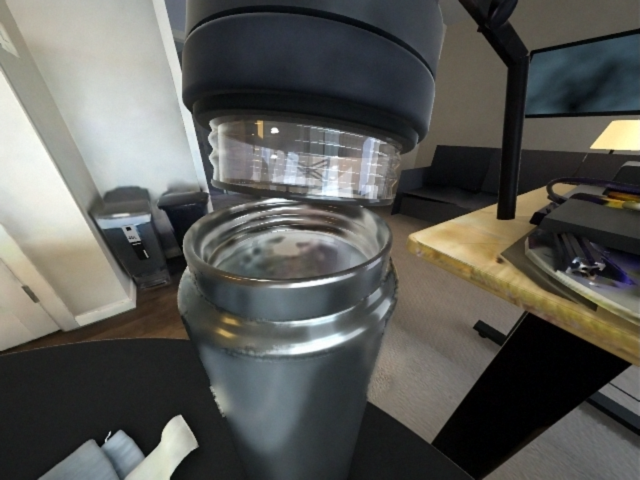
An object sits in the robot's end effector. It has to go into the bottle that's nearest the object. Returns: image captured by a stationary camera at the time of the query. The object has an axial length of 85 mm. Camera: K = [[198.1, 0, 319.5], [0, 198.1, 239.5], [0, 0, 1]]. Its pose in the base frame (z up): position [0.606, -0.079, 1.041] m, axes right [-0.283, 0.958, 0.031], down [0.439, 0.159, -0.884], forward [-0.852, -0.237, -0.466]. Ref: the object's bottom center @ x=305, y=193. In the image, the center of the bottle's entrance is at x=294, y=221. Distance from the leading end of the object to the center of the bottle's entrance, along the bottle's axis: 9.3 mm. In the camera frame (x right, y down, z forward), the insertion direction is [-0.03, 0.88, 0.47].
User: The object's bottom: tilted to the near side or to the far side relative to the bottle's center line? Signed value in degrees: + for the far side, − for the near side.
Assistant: -10
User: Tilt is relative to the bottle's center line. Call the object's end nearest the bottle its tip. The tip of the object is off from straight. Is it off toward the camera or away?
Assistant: toward
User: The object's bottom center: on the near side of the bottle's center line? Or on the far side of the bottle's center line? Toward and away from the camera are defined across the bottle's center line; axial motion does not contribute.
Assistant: far side
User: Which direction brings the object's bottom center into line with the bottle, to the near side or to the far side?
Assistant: near side
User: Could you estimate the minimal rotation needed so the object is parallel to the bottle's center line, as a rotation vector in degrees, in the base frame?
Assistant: [2, 12, 0]
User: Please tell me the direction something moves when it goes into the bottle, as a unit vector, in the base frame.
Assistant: [0.00, 0.00, -1.00]
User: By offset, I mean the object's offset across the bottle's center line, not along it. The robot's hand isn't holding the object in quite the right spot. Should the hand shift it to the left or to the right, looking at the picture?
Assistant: It should shift it to the left.
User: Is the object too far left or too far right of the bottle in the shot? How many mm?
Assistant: Right, 5 mm
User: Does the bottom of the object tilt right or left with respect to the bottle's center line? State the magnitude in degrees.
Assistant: 6 degrees left
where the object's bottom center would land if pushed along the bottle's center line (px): x=305, y=214
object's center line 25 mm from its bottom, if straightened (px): x=305, y=121
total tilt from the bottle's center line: 12 degrees
